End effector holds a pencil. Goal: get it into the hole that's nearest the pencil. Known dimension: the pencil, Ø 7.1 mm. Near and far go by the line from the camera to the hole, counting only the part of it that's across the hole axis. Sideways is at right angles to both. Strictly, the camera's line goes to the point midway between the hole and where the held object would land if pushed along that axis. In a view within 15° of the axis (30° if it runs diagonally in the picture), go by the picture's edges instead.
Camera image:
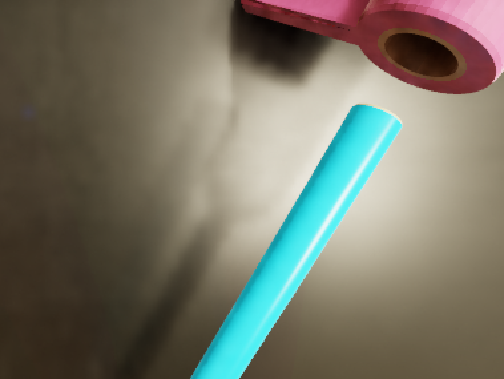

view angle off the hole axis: 68°
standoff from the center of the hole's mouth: 8.6 mm
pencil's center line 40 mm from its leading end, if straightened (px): [222, 342]
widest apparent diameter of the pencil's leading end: 54 px
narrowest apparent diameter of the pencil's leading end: 19 px
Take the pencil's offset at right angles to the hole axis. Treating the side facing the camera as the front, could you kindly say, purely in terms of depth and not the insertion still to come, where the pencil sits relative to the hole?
In front of it
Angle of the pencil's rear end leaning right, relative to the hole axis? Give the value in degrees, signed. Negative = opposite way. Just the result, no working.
3
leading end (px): [377, 115]
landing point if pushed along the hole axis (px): [422, 49]
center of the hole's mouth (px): [419, 56]
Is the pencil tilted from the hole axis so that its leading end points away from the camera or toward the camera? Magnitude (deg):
away, 2°
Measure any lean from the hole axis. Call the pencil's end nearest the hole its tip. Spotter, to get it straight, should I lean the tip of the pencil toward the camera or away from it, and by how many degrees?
Toward the camera, 2°
